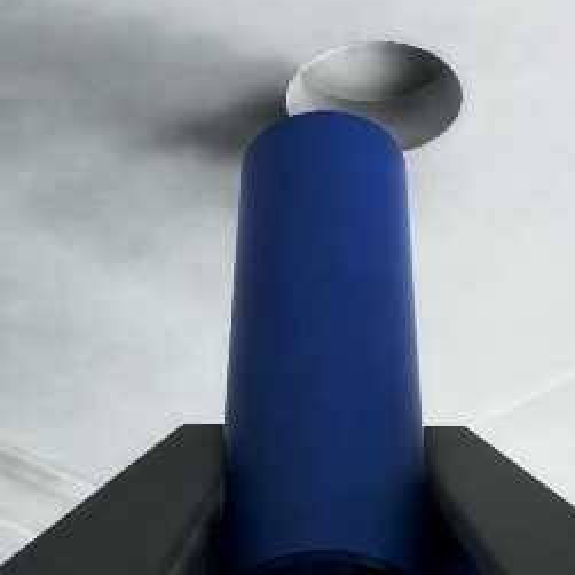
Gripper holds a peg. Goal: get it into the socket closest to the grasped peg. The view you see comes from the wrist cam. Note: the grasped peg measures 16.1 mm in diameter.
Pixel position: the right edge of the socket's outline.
[461, 98]
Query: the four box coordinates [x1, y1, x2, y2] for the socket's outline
[287, 43, 461, 156]
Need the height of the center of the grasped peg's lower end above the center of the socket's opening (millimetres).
6.5
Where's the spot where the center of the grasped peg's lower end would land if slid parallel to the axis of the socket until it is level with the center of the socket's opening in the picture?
[323, 120]
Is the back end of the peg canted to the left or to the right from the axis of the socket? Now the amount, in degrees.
0 degrees
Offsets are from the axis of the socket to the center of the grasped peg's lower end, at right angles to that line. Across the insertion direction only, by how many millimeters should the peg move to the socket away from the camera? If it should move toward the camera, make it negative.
-2.6 mm
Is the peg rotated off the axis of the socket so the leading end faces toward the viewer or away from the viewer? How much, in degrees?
11 degrees away
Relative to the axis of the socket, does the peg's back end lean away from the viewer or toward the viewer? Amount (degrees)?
11 degrees toward
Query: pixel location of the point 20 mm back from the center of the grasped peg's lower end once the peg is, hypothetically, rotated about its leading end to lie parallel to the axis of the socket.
[326, 352]
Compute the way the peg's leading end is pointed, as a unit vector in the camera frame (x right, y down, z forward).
[-0.04, -0.53, 0.84]
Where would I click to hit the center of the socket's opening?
[374, 101]
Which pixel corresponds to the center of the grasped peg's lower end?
[324, 171]
